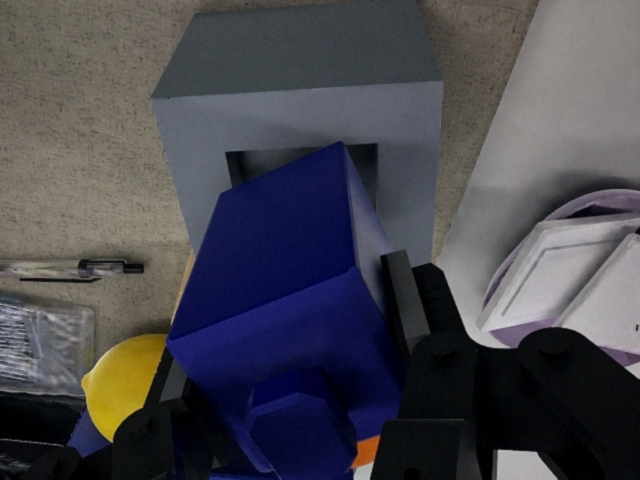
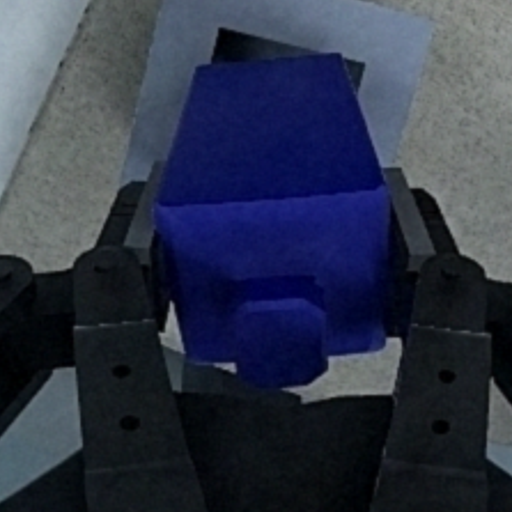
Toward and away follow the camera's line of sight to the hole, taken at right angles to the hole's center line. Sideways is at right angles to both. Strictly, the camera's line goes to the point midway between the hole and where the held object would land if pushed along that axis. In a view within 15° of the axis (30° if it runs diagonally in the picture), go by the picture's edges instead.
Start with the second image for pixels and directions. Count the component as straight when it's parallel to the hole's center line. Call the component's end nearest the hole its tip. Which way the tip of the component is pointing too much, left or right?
It points too much to the right.
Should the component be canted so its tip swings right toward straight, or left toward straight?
Left
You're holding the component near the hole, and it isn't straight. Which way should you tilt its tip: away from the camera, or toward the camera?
away
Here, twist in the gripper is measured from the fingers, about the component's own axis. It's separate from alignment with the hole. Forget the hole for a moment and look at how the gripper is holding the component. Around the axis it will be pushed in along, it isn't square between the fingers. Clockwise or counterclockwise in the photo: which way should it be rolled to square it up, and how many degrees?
clockwise, 7 degrees
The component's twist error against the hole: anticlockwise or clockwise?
The twist error is anticlockwise.
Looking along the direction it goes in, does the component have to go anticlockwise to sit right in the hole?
No
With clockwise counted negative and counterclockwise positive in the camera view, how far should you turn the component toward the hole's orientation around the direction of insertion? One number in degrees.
-21°
